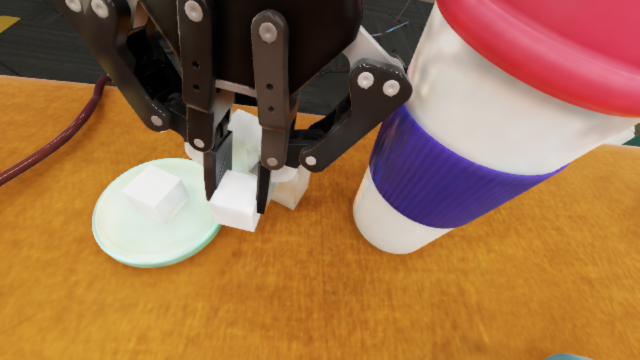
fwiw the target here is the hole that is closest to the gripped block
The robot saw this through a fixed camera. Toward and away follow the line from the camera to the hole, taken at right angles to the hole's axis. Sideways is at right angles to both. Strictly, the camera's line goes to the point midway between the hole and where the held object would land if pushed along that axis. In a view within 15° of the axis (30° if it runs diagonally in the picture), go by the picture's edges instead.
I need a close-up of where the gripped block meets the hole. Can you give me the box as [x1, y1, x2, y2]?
[210, 110, 340, 240]
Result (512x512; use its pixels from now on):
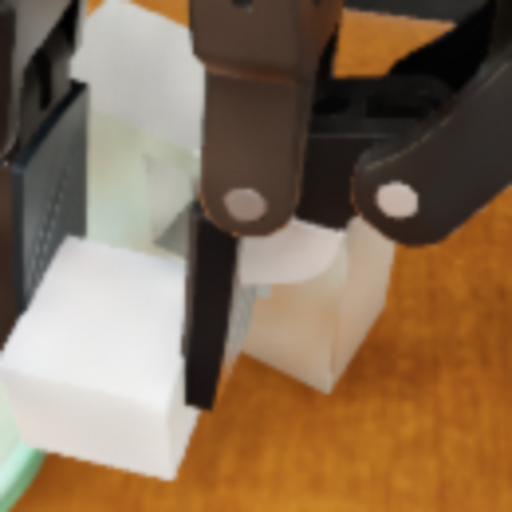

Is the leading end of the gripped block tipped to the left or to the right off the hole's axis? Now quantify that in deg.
left, 12.8°

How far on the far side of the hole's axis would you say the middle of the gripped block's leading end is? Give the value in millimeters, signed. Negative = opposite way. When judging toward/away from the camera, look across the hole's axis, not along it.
-7.1

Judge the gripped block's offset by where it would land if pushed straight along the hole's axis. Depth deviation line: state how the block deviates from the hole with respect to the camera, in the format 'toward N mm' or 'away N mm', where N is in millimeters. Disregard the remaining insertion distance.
toward 7.1 mm

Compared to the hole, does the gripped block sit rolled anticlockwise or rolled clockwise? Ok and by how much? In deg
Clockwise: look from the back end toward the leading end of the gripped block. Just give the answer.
clockwise, 0.1°

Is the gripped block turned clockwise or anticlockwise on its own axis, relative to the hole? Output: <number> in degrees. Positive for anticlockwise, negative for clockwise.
-0.1
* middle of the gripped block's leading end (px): (146, 297)
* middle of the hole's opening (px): (209, 229)
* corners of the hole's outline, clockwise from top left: (143, 152), (273, 212), (269, 300), (152, 244)
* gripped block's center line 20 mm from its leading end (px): (100, 402)
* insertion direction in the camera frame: [0.41, -0.69, 0.60]
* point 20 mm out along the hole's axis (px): (144, 308)
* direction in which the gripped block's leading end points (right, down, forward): [0.18, -0.77, 0.61]
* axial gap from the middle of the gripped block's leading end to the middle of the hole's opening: 21.8 mm
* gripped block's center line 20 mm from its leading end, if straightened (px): (70, 391)
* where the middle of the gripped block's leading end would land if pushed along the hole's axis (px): (219, 209)
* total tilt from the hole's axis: 14.0°
